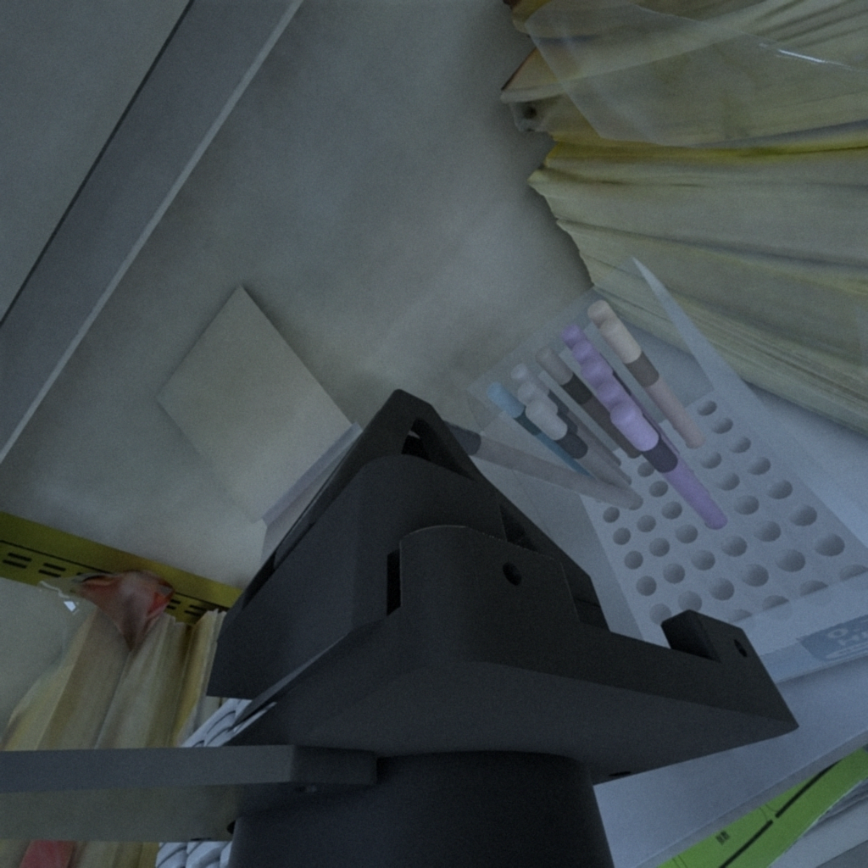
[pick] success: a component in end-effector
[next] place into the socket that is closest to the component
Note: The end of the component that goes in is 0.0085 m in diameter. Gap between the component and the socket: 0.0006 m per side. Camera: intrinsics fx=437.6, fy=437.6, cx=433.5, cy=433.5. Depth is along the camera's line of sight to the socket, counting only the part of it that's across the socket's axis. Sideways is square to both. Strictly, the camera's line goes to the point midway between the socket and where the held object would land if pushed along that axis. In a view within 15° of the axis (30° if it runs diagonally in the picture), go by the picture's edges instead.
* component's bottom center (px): (626, 500)
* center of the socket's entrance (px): (645, 523)
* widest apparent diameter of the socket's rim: 20 px
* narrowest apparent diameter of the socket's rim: 18 px
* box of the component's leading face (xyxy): [618, 492, 634, 509]
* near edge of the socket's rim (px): (652, 529)
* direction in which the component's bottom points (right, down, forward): [0.80, 0.29, 0.53]
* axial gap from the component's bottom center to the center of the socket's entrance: 19 mm
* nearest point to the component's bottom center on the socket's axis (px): (628, 508)
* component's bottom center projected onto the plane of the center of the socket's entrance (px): (643, 516)
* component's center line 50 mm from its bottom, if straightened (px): (572, 452)

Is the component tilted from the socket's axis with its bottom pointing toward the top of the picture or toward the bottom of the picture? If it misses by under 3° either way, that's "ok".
up

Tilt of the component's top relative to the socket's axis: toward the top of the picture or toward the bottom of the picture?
down

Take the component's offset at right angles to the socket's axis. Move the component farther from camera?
No

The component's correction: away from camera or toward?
Toward the camera.
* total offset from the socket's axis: 4 mm
